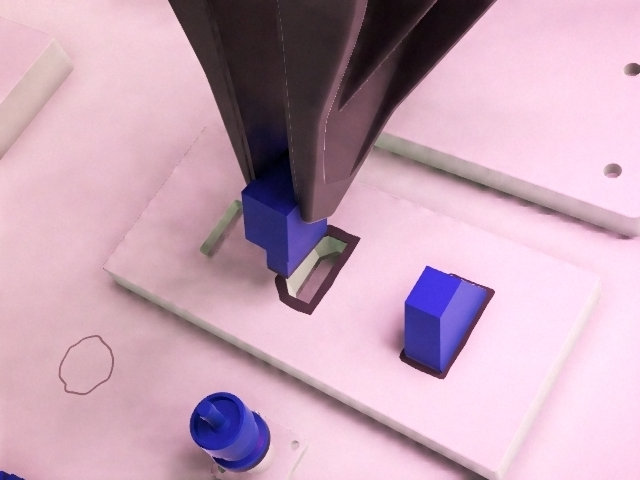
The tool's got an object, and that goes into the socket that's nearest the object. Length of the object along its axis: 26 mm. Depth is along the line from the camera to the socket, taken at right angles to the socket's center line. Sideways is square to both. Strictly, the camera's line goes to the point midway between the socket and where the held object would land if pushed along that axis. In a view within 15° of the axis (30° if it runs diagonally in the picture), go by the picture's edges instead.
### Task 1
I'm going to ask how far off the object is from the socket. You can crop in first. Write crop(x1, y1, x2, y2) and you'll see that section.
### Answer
crop(190, 150, 400, 360)
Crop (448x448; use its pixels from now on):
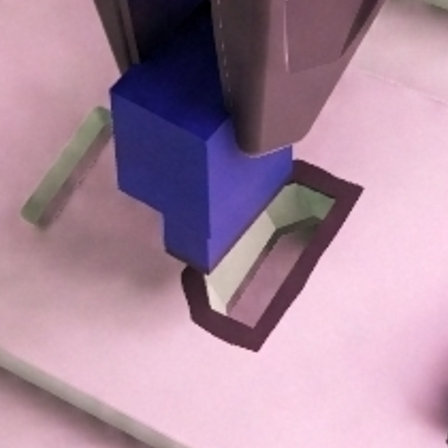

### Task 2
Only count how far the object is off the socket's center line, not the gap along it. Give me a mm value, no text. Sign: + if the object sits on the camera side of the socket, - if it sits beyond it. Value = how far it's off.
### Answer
-1.8

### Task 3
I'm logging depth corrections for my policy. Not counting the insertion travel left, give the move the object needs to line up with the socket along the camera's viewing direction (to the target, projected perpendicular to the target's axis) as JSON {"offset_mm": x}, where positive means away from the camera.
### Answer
{"offset_mm": -1.8}

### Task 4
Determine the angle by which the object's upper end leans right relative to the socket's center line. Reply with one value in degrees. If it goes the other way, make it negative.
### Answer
18

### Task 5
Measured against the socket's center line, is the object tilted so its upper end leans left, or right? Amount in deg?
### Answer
18° right
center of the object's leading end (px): x=222, y=210
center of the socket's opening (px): x=261, y=247
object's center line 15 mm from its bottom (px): x=220, y=122
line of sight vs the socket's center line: 34°
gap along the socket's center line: 7.8 mm
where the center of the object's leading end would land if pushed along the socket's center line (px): x=243, y=243
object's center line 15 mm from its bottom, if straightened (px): x=178, y=140
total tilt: 18°
